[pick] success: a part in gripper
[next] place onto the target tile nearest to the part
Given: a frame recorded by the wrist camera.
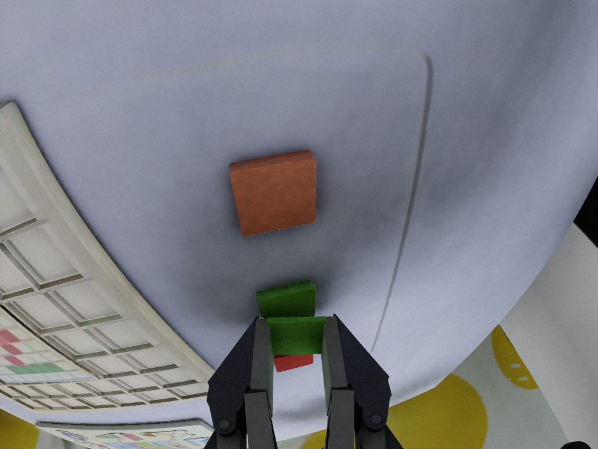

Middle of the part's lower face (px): [296, 334]
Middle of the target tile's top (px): [289, 309]
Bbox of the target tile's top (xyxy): [258, 287, 316, 328]
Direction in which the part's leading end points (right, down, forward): [-0.04, -0.52, 0.86]
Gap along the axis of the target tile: 10.8 mm
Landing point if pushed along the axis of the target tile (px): [290, 315]
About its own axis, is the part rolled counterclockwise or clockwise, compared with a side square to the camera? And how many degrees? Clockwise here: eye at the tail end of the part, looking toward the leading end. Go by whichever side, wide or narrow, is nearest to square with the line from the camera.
Clockwise, 2°
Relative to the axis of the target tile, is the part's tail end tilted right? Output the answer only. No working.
No
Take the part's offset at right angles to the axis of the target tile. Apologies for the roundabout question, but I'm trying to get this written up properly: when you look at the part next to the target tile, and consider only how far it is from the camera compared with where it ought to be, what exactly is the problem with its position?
It's too far from the camera
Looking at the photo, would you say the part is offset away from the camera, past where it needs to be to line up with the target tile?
Yes
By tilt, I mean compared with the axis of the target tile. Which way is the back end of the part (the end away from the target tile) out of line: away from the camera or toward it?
Toward it
